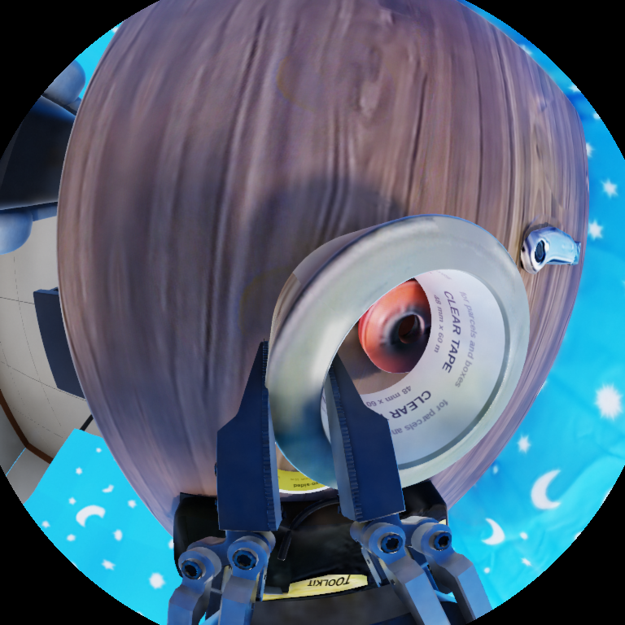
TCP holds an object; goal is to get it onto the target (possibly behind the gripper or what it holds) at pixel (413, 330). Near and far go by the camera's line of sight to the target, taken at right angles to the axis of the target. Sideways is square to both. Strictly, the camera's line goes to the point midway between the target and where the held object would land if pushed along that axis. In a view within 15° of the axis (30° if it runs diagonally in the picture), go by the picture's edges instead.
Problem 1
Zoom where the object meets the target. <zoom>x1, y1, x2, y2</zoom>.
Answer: <zoom>150, 160, 500, 510</zoom>
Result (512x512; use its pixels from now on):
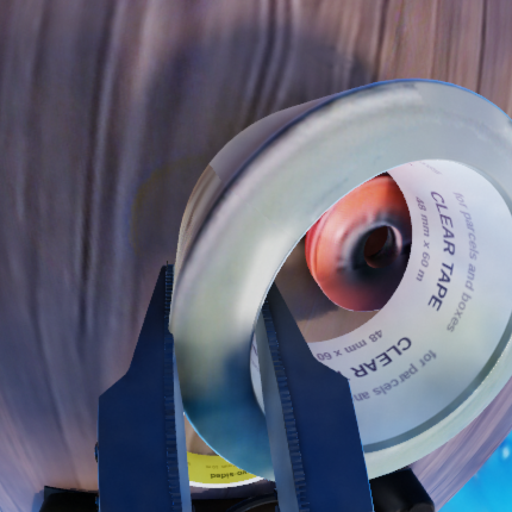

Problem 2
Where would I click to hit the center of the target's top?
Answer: [385, 248]

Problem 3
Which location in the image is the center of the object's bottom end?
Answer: [327, 253]

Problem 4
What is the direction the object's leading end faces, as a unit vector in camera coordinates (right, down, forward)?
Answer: [-0.13, -0.23, 0.97]

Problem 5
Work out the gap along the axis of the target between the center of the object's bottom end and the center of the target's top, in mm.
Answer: 8.8 mm

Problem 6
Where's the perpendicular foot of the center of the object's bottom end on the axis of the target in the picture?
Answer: [395, 256]

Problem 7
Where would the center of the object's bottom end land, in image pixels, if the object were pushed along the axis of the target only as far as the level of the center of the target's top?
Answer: [319, 245]

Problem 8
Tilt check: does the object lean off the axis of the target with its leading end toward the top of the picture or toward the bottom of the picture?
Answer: Down

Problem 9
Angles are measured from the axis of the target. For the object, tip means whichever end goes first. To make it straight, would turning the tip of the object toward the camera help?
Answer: Yes

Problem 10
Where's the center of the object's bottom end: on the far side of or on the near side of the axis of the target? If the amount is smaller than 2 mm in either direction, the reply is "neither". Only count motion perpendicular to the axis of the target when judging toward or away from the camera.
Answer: Near side

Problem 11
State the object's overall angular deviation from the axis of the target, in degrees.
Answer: 6°
